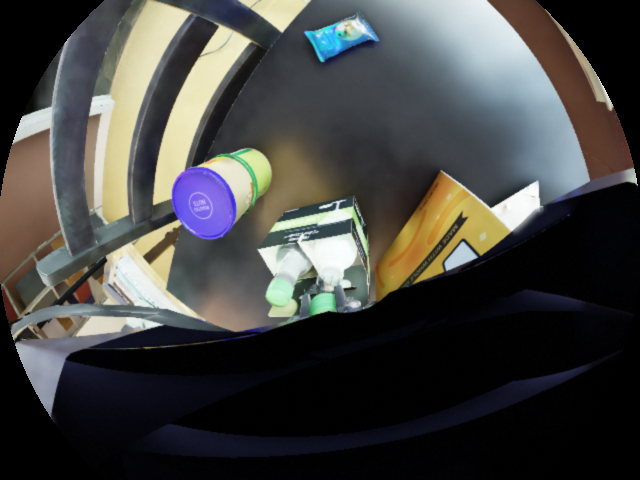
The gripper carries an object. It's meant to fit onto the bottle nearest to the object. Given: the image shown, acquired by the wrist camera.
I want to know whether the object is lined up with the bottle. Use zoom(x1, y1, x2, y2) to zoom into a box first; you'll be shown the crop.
zoom(270, 240, 370, 340)
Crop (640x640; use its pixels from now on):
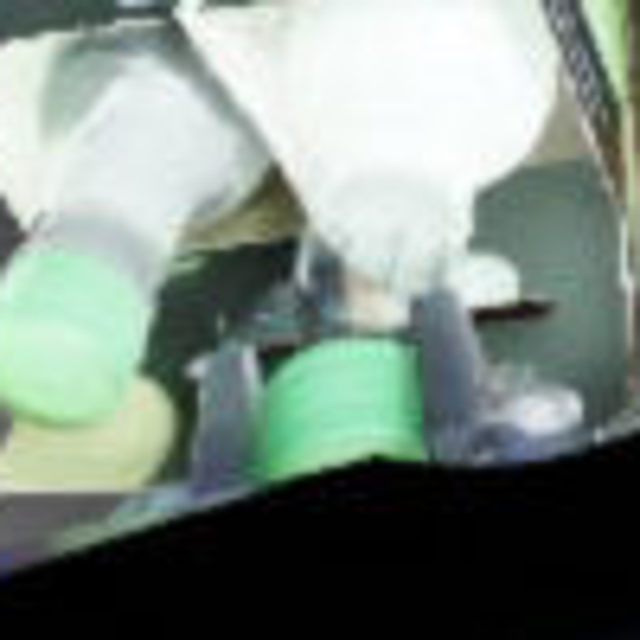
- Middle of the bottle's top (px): (367, 339)
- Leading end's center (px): (355, 398)
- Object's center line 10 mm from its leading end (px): (360, 452)
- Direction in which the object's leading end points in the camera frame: [-0.05, -0.52, 0.86]
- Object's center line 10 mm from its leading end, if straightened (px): (343, 452)
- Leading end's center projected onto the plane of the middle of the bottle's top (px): (364, 352)
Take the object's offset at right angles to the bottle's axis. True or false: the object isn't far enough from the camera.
False
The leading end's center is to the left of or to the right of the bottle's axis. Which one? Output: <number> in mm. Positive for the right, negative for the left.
0.0
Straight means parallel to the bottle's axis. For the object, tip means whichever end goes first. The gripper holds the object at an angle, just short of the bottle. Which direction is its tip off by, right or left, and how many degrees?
Left, 12 degrees
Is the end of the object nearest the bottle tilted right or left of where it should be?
left
